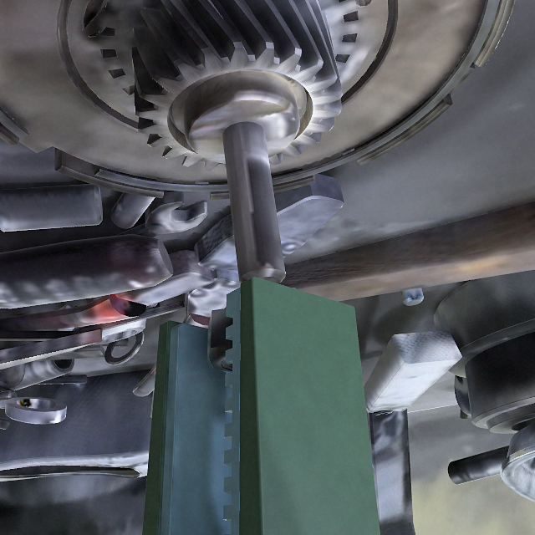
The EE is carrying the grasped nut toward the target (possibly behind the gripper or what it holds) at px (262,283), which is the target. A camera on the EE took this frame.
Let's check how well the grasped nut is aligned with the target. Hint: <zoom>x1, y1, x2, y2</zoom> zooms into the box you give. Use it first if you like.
<zoom>200, 220, 340, 360</zoom>
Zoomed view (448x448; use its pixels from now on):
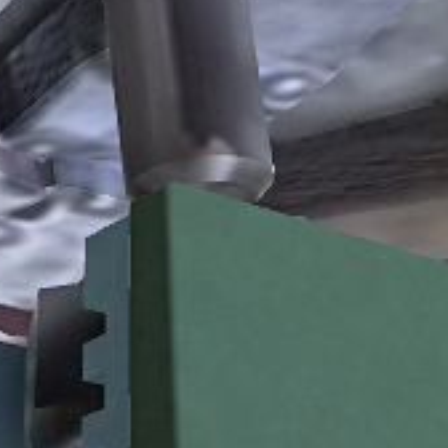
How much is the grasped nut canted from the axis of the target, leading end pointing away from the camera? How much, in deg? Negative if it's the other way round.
1.8
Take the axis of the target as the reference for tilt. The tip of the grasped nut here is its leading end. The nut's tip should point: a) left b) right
a
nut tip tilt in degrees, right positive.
6.9
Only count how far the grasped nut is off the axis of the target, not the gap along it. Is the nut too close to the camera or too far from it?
Too far
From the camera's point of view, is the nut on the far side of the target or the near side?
The far side
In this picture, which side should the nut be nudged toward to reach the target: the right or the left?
It should be nudged toward the right.
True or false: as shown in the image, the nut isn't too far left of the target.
False
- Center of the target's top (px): (201, 203)
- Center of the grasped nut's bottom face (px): (173, 324)
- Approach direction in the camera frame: [-0.12, -0.91, 0.39]
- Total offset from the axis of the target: 2.9 mm
